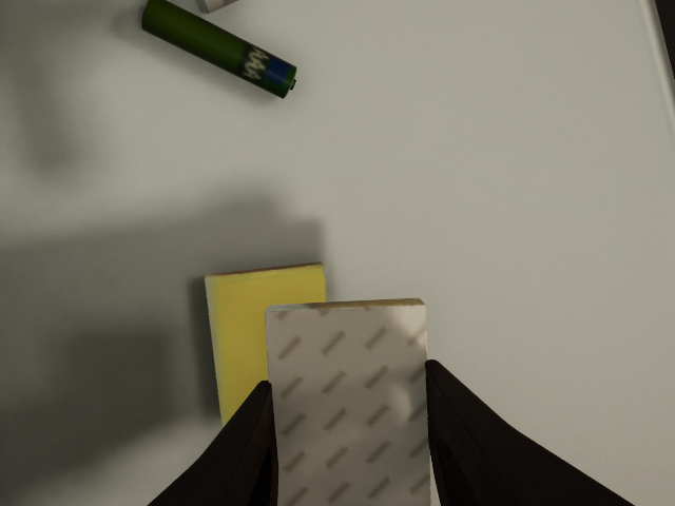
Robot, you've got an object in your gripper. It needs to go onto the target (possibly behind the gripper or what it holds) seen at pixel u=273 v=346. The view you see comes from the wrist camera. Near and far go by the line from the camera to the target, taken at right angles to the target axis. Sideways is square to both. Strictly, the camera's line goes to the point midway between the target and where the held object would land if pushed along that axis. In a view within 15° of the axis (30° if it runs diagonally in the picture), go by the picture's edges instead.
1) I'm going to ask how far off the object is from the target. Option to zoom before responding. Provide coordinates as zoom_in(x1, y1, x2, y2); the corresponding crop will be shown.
zoom_in(120, 146, 480, 506)
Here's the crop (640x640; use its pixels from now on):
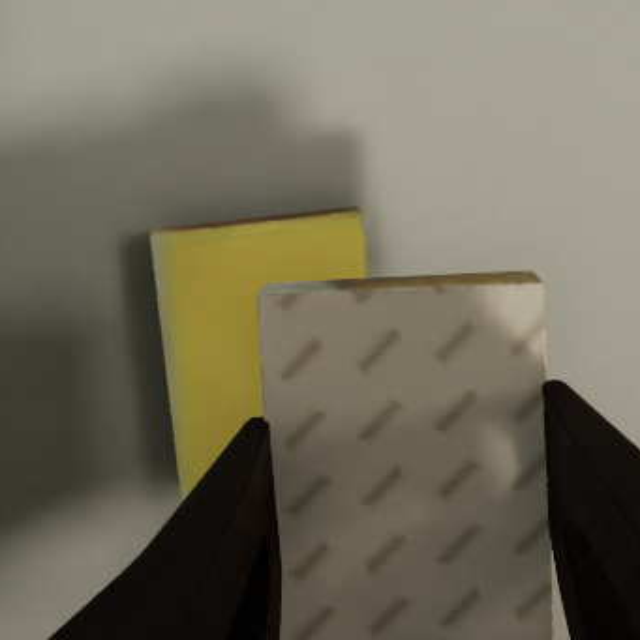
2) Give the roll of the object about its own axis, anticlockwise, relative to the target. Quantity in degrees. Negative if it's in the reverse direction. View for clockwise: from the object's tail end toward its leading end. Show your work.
Across its leading end, its midline runs from [275, 460] to [538, 448]
Matched to the target, that would run from [275, 464] to [538, 444]
So it's rolled about 2° clockwise
Final answer: -2
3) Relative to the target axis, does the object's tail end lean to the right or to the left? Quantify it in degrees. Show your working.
Leading end at [407, 454]
10 mm back along its center line: [409, 487]
If it were straight, that would be at [428, 489]
The difference has a component of 16.4 px to the left
At about 8.03 px/mm, that's 16.4 / 8.03 = 2.0 mm
Its tail end leans asin(2.0 / 10) = 12° that way, so its leading end points to the right
Final answer: Left, 12°
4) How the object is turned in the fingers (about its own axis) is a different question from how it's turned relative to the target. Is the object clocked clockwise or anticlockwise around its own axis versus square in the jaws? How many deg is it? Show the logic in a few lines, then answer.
Across its leading end, its midline runs from [275, 460] to [538, 448]
Square in the fingers, that would run from [275, 463] to [538, 446]
So it's rolled about 1° clockwise
Final answer: Clockwise, 1°
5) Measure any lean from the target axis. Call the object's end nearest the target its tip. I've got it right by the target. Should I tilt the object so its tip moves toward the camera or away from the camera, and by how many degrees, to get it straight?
Tip toward the camera, 8°
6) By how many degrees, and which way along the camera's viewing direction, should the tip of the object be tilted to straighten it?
8° toward the camera
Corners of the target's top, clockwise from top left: [149, 238], [363, 214], [382, 463], [180, 501]
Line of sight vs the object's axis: 23°
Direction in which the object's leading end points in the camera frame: [0.00, -0.10, 0.99]
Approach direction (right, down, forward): [-0.24, -0.14, 0.96]
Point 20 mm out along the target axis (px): [286, 399]
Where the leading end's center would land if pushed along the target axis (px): [344, 350]
